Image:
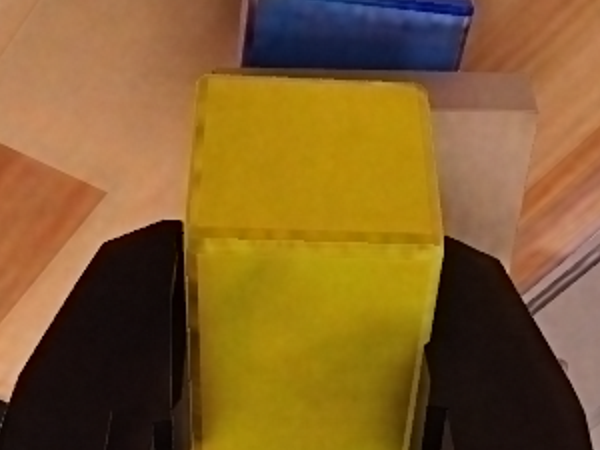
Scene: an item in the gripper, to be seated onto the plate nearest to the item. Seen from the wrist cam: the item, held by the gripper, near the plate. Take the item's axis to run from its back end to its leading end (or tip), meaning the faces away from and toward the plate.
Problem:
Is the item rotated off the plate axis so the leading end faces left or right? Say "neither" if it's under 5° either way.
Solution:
neither
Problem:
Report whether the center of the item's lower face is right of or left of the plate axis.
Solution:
left
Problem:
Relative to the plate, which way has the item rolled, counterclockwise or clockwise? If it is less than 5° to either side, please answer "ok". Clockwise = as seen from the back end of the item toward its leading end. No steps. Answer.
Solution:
ok
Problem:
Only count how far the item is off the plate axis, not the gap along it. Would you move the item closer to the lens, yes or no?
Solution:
No
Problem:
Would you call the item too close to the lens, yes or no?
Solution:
Yes
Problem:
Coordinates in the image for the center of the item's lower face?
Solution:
(304, 248)
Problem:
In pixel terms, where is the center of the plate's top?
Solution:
(367, 232)
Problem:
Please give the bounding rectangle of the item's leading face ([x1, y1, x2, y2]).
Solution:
[196, 67, 429, 387]
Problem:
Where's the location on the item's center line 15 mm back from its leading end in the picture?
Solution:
(304, 330)
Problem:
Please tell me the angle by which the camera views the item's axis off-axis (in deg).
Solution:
45
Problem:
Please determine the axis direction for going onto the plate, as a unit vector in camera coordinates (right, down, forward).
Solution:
[-0.06, -0.71, 0.70]
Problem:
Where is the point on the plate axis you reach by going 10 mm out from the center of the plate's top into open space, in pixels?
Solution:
(370, 285)
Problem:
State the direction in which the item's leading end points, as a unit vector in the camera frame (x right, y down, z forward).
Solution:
[-0.05, -0.70, 0.71]
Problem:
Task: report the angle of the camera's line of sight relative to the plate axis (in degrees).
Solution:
46
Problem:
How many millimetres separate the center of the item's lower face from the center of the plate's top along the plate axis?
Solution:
5 mm
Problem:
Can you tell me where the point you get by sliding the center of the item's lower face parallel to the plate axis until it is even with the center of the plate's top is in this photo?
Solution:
(304, 224)
